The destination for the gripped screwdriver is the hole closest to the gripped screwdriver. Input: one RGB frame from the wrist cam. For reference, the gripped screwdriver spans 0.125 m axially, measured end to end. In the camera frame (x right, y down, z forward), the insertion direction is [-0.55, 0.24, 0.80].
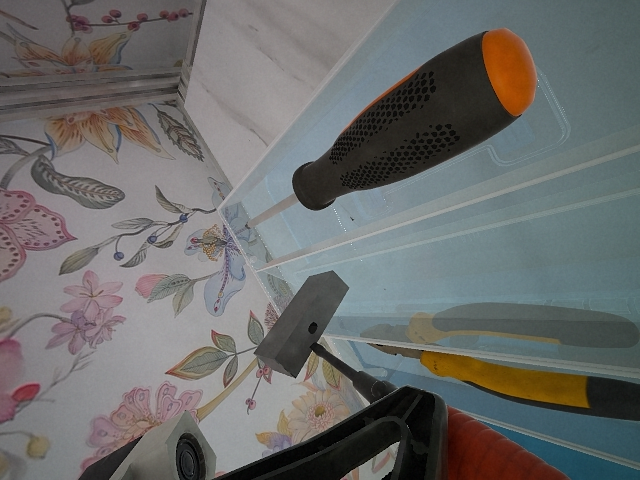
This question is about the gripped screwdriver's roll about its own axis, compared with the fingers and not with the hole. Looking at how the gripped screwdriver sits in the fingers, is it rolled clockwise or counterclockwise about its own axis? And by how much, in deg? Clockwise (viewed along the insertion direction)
Unclear from this view: probably between 0° and 29° counterclockwise. I'd look again from closer, or from another side.

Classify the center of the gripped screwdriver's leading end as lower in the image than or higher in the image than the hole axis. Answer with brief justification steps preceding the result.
Leading end at (312, 344), hole at (312, 328)
Gap along the axis ≈ 2.1 mm
Pushed straight in, it lands at (310, 344)
Its miss has a component of 16.8 px down in the image
Scale that way ≈ 1.81 px/mm
Offset = 16.8 / 1.81 = 9.3 mm
Answer: lower

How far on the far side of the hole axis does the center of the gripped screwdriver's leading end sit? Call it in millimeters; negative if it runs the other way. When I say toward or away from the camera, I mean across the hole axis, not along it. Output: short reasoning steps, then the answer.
Leading end at (312, 344), hole at (312, 328)
Gap along the axis ≈ 2.1 mm
Pushed straight in, it lands at (310, 344)
Its miss has a component of 1.2 px closer to the camera
Scale that way ≈ 1.45 px/mm
Offset = 1.2 / 1.45 = 0.8 mm
Answer: -0.8

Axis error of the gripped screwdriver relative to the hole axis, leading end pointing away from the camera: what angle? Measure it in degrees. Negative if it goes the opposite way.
+6

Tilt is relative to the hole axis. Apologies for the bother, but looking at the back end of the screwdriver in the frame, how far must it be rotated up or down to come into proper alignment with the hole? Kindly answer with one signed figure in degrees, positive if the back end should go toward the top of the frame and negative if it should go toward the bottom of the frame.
+12°

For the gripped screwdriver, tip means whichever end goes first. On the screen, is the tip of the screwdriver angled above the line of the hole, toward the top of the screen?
Yes
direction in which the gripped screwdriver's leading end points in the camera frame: [-0.43, 0.06, 0.90]
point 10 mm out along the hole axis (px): (322, 328)
